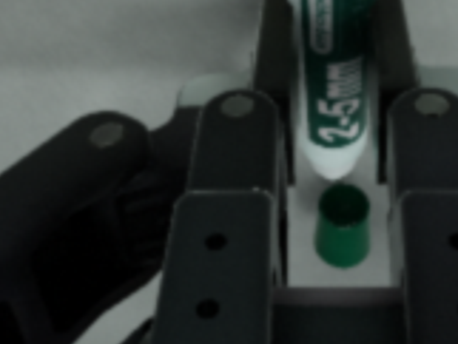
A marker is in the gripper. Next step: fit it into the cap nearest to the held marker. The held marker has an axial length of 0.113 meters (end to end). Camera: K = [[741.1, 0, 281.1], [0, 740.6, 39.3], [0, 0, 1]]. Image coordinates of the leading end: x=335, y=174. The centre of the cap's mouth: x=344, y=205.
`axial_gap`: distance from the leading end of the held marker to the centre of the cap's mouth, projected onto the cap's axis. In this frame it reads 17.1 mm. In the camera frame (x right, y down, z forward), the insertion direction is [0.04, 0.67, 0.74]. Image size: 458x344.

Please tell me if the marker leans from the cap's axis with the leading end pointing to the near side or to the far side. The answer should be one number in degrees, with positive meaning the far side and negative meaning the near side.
5.9

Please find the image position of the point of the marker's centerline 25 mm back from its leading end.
x=336, y=131

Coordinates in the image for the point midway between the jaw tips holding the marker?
x=333, y=28

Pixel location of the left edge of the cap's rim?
x=321, y=204

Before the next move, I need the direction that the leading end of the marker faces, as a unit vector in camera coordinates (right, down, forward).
[0.06, 0.59, 0.81]

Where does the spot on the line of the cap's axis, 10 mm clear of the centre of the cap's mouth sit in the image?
x=344, y=187

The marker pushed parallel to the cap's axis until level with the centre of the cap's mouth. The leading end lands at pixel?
x=334, y=205
